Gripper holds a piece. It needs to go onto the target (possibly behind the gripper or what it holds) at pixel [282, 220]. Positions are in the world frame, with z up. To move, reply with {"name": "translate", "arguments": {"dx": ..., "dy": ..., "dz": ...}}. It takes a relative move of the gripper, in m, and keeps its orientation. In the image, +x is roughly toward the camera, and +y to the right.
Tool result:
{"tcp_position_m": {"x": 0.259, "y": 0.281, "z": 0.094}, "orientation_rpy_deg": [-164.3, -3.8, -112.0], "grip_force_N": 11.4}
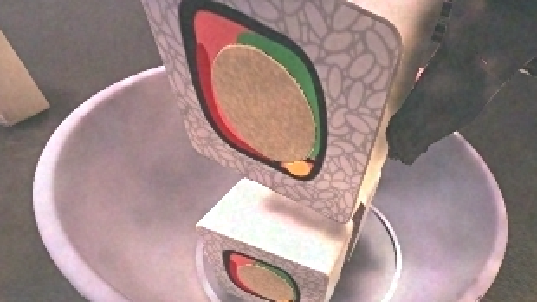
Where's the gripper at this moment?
{"x": 0.259, "y": 0.281, "z": 0.094}
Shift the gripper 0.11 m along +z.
{"name": "translate", "arguments": {"dx": 0.000, "dy": 0.000, "dz": 0.110}}
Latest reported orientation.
[-164.3, -3.8, -112.0]
